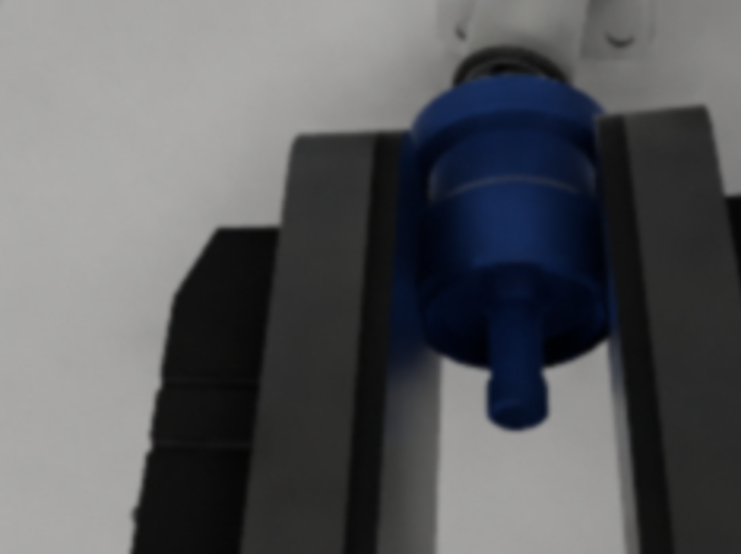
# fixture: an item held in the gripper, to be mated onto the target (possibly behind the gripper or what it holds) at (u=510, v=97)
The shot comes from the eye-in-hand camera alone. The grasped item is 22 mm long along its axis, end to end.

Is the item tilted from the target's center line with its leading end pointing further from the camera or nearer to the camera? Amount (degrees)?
nearer, 4 degrees
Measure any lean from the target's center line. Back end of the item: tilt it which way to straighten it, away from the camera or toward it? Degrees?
Toward the camera, 4°
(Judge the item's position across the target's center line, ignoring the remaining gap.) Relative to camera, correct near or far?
Near
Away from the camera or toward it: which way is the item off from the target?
away
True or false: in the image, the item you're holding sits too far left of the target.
False
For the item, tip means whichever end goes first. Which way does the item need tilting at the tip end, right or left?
Right
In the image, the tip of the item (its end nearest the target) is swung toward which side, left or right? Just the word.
left
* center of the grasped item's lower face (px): (511, 140)
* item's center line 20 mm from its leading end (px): (516, 388)
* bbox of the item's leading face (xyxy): [407, 68, 614, 205]
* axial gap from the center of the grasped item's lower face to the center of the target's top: 2.6 mm
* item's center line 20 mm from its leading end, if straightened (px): (458, 366)
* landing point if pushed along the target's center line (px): (516, 116)
